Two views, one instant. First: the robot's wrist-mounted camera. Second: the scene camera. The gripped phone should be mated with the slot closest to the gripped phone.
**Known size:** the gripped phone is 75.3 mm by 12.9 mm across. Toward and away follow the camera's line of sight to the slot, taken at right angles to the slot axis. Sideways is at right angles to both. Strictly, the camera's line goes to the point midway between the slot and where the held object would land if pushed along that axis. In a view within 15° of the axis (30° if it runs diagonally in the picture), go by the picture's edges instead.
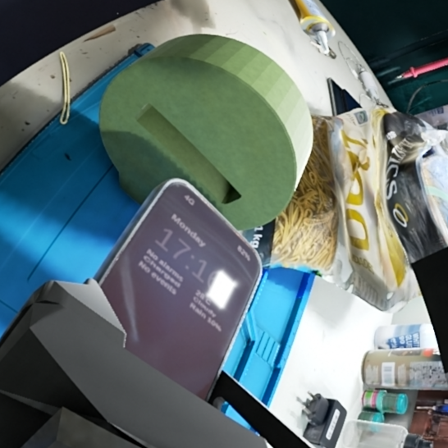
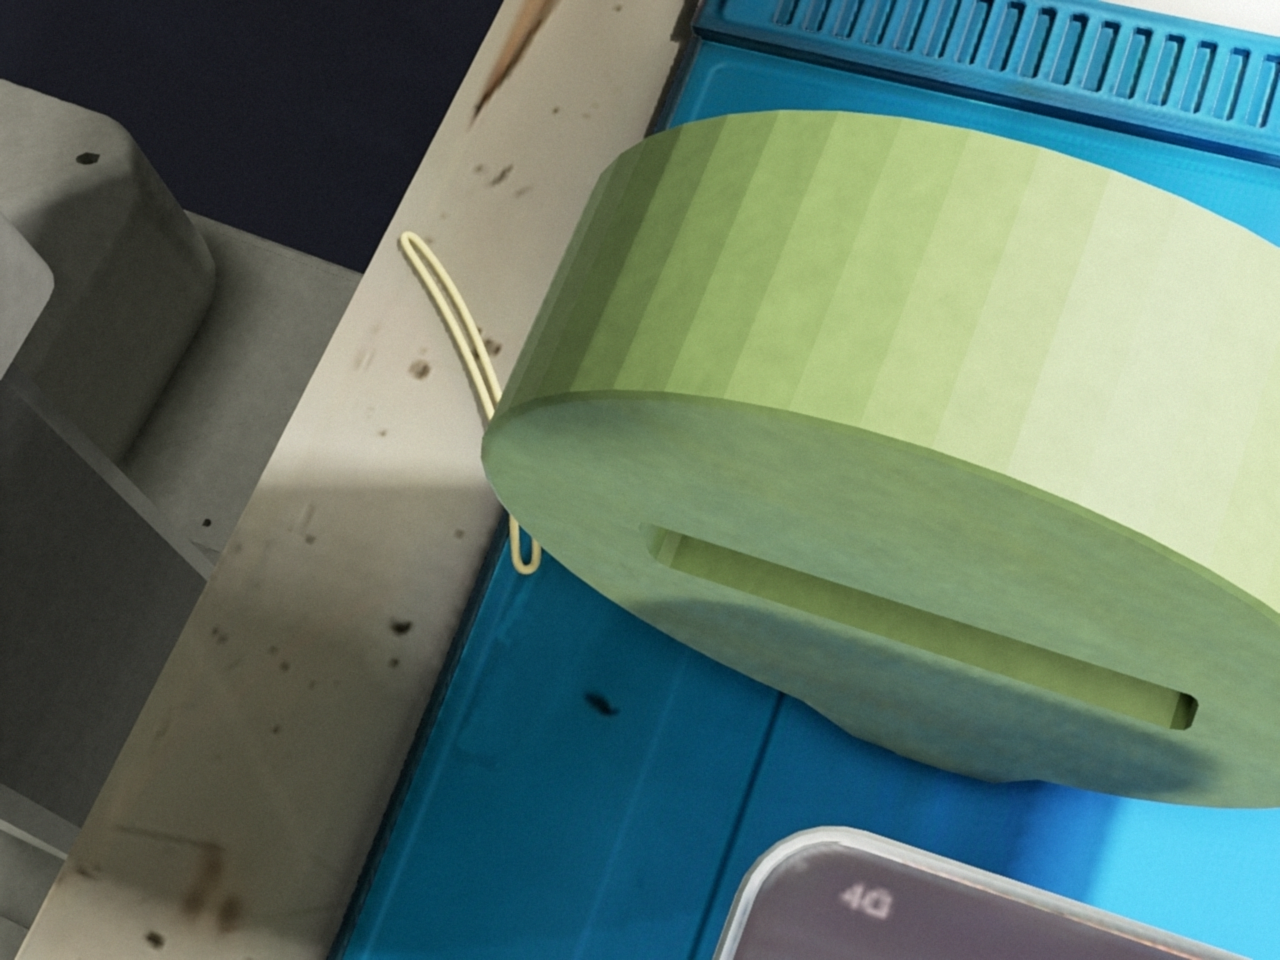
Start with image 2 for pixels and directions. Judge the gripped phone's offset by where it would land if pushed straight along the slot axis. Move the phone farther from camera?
Yes
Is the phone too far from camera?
No
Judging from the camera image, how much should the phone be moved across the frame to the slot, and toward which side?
30 mm toward the left
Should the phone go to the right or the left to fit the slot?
It should go to the left.
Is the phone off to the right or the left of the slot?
It's off to the right.
